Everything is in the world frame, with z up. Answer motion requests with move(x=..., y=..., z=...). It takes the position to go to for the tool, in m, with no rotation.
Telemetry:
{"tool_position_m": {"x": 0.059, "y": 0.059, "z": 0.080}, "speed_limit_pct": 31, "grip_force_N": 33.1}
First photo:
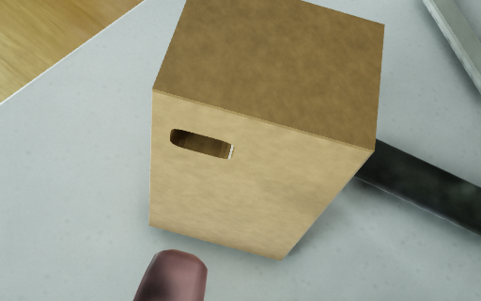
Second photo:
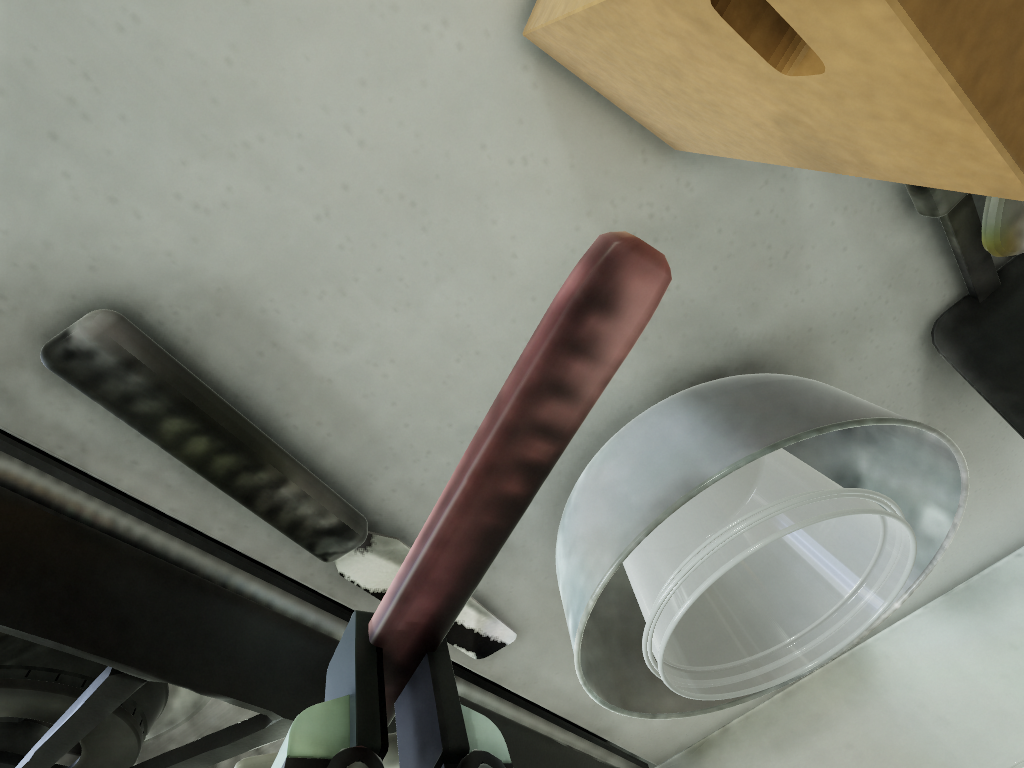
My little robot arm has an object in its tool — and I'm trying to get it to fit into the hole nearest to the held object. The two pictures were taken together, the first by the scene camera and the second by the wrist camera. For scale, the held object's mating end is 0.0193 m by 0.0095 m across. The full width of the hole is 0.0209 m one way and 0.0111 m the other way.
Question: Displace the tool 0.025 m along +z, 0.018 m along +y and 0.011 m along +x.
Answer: move(x=0.070, y=0.077, z=0.105)
